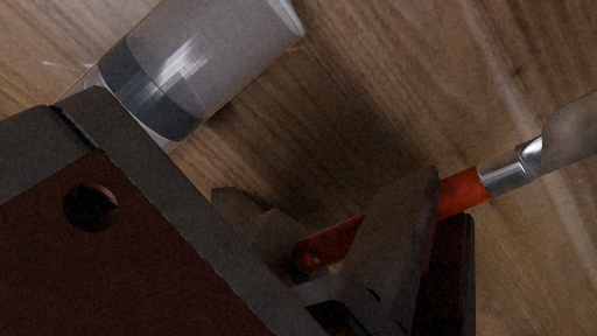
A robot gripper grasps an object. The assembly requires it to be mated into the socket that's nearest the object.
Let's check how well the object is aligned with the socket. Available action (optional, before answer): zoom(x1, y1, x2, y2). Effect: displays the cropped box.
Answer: zoom(260, 216, 380, 336)
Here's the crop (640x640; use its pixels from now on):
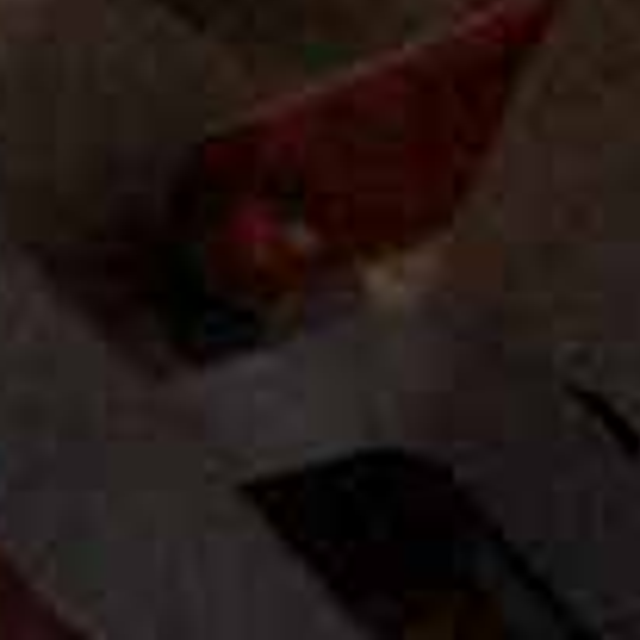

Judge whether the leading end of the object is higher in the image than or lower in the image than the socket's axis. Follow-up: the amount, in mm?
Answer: 4 mm higher

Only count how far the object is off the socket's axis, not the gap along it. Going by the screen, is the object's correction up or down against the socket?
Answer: The correction is down on the screen.

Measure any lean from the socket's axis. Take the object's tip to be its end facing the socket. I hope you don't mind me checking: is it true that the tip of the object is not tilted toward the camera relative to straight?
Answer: Yes

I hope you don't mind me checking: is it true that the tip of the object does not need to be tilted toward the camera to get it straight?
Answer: No

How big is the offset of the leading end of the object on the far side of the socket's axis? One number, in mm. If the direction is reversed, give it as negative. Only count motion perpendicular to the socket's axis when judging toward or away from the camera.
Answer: 0

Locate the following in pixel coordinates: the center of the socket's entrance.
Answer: (205, 291)

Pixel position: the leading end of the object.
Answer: (199, 237)

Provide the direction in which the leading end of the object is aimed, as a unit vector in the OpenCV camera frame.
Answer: [-0.70, 0.43, 0.57]

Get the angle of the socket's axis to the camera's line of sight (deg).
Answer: 57

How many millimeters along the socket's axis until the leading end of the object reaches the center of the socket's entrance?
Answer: 2 mm

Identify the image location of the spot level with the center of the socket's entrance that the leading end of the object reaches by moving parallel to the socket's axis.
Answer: (185, 243)

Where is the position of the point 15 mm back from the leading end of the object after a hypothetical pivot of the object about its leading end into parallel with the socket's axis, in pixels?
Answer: (348, 175)
